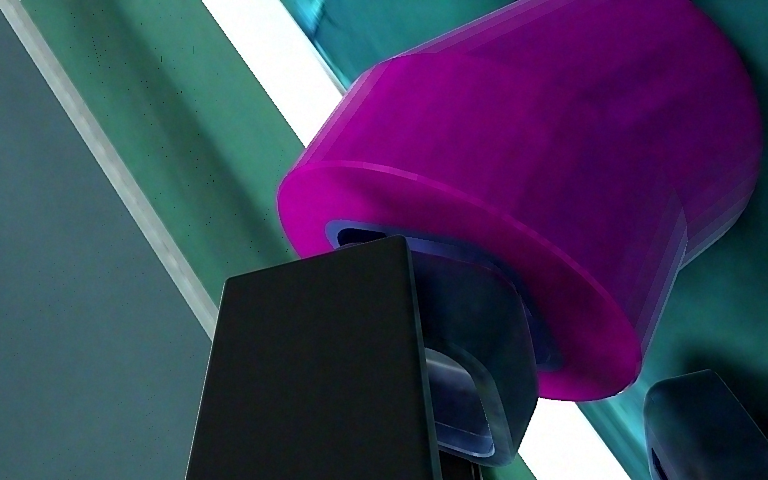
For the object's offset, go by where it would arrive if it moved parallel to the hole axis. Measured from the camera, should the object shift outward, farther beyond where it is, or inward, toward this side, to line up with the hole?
Outward
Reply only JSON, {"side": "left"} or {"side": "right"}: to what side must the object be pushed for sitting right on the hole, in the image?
{"side": "left"}
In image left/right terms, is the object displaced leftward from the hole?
No
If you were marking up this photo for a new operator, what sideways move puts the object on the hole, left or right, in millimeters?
Left, 1 mm
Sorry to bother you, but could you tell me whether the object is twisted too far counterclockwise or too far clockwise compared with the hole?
Clockwise
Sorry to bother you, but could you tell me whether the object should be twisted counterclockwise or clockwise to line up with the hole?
Counterclockwise
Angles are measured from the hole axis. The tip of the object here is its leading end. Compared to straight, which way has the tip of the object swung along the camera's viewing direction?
Away from the camera
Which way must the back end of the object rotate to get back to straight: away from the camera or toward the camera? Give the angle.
Away from the camera, 9°
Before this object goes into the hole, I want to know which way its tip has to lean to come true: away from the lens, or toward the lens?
Toward the lens
